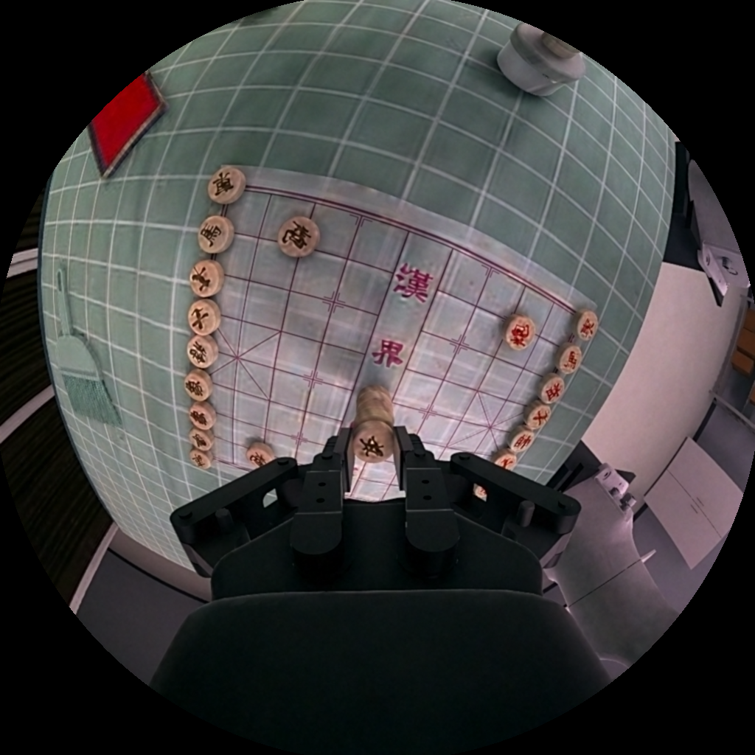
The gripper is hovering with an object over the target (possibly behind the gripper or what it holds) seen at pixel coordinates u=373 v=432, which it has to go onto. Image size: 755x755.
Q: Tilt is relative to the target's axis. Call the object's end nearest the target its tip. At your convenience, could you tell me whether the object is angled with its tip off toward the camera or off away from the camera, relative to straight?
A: Away
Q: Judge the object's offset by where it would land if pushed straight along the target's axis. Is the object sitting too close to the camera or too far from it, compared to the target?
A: Too far
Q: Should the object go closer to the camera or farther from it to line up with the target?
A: Closer
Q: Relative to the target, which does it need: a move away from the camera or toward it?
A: toward
